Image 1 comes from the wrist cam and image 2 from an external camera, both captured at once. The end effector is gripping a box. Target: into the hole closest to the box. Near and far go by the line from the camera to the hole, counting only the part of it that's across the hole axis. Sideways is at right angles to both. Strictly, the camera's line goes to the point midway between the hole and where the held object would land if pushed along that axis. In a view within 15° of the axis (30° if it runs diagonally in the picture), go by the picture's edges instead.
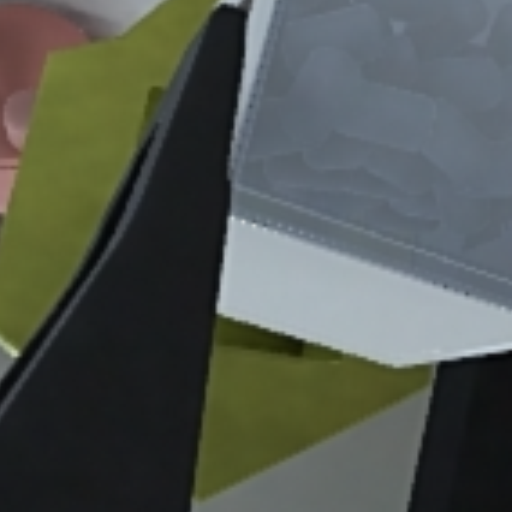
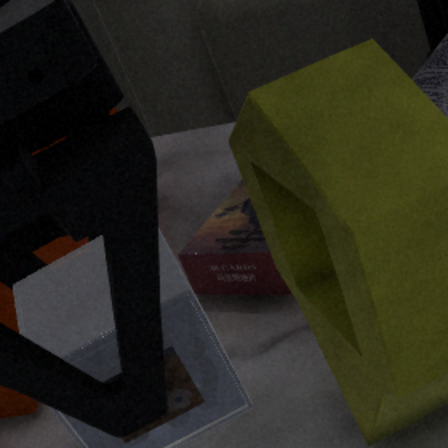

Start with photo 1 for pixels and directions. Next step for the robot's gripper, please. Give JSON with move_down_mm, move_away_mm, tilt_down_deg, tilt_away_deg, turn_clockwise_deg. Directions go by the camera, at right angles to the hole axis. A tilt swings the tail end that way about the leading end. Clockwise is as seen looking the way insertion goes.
{"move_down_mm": 0.0, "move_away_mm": 0.2, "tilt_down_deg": 1, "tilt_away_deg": -5, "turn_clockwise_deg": -6}
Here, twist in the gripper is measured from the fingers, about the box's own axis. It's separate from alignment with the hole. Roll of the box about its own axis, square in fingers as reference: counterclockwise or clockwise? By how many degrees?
clockwise, 4 deg
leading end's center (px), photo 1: (298, 190)
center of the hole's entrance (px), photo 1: (244, 223)
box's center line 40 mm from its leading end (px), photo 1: (435, 101)
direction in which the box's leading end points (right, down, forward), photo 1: [-0.41, 0.34, 0.85]
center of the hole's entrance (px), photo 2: (305, 254)
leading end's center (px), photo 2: (201, 306)
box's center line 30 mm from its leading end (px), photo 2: (101, 359)
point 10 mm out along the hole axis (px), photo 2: (272, 270)
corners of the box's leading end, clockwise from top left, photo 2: (148, 208), (208, 318), (255, 408), (190, 289)
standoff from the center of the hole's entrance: 0.0314 m
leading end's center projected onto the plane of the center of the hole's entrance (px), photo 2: (305, 254)
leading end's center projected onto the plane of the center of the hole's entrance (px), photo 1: (243, 223)
